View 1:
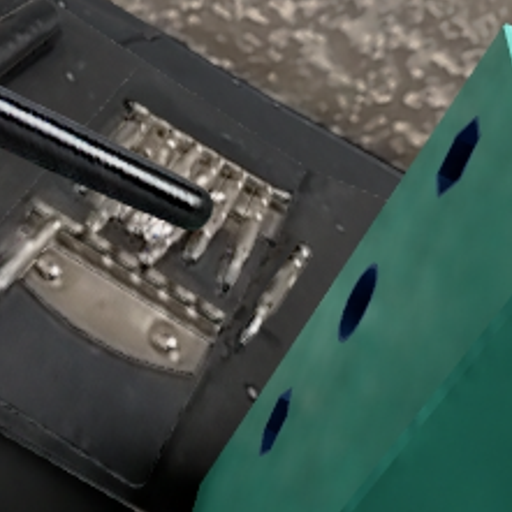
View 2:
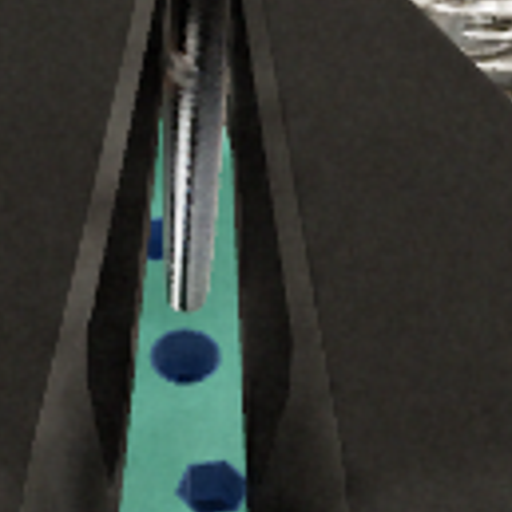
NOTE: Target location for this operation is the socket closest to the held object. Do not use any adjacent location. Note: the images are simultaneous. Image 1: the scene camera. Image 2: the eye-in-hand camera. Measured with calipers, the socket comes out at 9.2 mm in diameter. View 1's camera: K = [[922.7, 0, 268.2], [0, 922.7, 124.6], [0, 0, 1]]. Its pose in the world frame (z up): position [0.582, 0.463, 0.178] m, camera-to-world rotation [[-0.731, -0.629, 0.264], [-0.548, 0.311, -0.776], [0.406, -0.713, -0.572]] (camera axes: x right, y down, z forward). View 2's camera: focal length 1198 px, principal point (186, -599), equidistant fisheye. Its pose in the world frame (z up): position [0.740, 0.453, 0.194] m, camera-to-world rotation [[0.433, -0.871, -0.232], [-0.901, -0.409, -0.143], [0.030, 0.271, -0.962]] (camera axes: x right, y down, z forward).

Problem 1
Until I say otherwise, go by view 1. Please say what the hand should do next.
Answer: Shift the held object 1.7 mm toward the bottom of the picture and 1.8 mm away from the viewer. Then slide it straight in.
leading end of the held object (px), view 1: (211, 216)
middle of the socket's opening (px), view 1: (357, 302)
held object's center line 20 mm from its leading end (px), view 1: (54, 142)
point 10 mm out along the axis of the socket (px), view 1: (283, 266)
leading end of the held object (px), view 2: (186, 304)
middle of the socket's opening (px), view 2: (185, 356)
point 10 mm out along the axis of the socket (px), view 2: (186, 325)
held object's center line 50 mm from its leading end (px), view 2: (195, 65)
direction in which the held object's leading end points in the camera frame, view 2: [-0.02, 0.97, 0.25]
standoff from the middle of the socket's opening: 20.4 mm
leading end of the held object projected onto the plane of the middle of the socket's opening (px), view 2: (184, 370)
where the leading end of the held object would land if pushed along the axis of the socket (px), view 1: (367, 291)
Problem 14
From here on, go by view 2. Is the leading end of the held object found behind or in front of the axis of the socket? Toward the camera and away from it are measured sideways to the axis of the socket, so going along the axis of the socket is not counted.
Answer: in front
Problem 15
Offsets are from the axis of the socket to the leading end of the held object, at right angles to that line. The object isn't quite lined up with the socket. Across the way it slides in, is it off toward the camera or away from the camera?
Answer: toward
